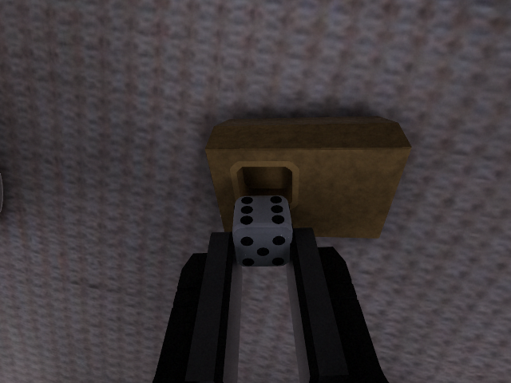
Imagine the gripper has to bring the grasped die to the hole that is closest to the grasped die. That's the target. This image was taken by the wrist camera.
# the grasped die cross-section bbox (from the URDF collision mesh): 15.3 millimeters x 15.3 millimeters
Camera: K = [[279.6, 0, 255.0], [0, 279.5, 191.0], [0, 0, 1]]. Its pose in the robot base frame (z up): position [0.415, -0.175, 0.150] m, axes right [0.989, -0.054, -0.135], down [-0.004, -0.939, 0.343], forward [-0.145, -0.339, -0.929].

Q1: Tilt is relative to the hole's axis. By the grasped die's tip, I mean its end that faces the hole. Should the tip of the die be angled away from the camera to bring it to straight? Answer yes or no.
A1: no
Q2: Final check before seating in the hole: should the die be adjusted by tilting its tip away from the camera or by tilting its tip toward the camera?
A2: It should be adjusted by tilting its tip 7° toward the camera.
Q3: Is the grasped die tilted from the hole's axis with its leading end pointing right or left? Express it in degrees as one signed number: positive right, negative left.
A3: -5
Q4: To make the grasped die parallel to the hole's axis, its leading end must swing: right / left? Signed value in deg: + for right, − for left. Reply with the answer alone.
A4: 5
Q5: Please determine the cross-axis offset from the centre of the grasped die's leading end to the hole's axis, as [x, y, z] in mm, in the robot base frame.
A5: [0.4, 0.0, 0.0]
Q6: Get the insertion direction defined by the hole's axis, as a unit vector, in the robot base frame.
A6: [-0.01, 0.39, -0.92]
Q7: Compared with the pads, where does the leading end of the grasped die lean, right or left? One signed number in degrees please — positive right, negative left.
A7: 0
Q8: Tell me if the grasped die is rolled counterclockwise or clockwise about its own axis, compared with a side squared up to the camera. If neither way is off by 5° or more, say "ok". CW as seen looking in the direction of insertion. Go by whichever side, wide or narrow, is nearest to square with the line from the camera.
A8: ok
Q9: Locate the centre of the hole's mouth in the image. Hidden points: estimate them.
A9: [265, 187]
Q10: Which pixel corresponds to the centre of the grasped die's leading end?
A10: [261, 212]
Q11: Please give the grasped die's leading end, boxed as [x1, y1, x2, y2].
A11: [235, 192, 287, 230]
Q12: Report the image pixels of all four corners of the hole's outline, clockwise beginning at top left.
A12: [235, 166], [292, 166], [292, 206], [241, 206]
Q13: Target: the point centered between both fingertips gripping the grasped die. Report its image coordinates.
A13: [263, 270]
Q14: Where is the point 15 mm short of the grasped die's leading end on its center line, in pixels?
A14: [262, 251]
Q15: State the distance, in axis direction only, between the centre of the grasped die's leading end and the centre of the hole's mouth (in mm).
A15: 11 mm
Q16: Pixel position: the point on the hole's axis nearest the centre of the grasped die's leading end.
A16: [262, 212]
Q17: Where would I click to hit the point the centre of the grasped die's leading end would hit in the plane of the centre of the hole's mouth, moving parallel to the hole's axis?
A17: [264, 187]
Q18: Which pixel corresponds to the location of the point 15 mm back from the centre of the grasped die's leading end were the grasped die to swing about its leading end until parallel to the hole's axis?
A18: [256, 254]
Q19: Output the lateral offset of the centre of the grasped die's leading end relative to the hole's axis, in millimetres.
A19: 0 mm
